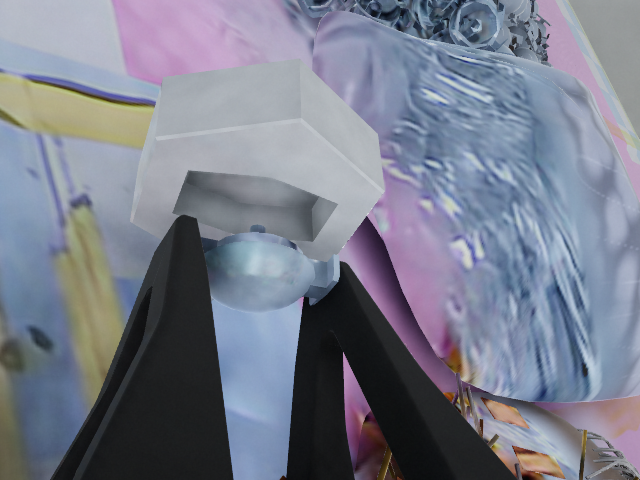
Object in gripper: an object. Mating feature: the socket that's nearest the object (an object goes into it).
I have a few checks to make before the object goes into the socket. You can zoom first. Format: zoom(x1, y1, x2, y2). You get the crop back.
zoom(120, 140, 390, 410)
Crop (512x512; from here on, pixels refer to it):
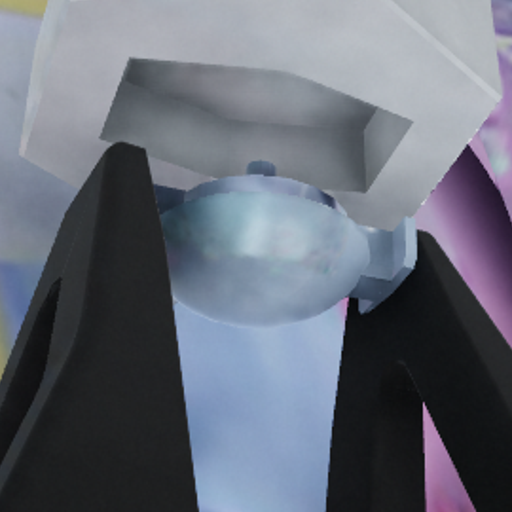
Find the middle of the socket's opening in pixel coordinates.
(256,130)
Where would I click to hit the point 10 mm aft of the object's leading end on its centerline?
(257,244)
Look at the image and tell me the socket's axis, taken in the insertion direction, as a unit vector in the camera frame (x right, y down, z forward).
[-0.04, -0.81, 0.58]
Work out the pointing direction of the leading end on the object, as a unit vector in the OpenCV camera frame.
[-0.01, -0.84, 0.54]
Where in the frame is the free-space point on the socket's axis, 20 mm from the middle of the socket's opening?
(253,274)
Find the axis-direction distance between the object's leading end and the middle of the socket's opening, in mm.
7
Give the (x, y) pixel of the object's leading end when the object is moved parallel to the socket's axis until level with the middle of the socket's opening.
(261,121)
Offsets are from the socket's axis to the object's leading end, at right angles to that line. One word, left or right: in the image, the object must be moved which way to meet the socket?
left
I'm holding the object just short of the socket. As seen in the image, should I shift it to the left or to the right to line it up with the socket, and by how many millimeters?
To the left, 1 mm
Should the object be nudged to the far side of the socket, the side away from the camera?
Yes
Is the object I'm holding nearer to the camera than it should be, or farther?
It's nearer than it should be.
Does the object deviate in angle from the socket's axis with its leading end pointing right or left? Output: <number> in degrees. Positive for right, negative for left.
1.2
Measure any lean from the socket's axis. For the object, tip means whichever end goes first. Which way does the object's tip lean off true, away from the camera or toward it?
Toward
